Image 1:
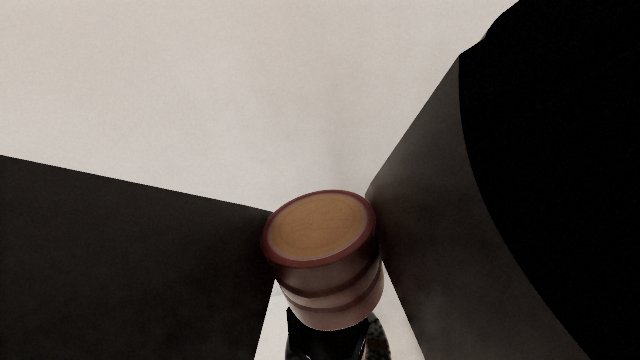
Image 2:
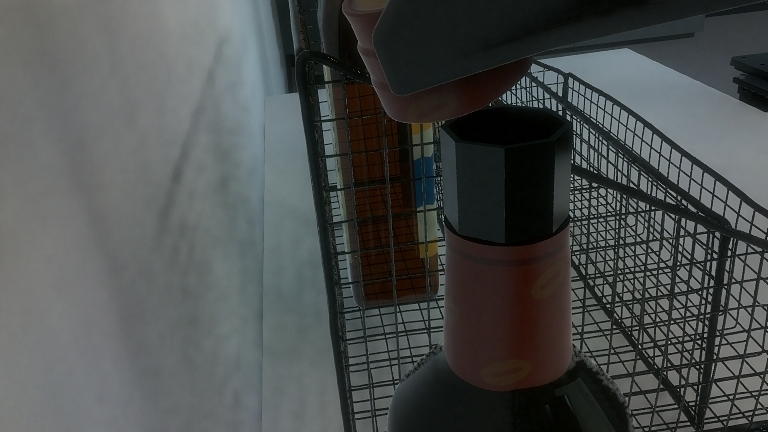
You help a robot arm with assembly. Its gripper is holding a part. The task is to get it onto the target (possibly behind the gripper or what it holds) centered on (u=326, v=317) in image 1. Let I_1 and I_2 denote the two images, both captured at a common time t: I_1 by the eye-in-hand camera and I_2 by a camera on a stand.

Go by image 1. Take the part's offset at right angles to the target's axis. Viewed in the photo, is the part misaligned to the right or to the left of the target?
Right
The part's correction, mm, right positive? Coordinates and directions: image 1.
-4.9 mm
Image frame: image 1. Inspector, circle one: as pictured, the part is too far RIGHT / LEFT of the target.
Right
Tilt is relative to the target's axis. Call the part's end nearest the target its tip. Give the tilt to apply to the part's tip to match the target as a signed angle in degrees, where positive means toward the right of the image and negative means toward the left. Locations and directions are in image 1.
-4°
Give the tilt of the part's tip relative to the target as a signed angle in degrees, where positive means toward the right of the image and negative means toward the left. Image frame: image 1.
+4°
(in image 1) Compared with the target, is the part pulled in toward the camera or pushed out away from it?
Pushed out
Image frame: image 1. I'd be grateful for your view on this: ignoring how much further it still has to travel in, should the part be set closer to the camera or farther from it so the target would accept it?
closer
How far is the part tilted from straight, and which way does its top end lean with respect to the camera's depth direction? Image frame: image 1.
19 degrees, top end away from the camera
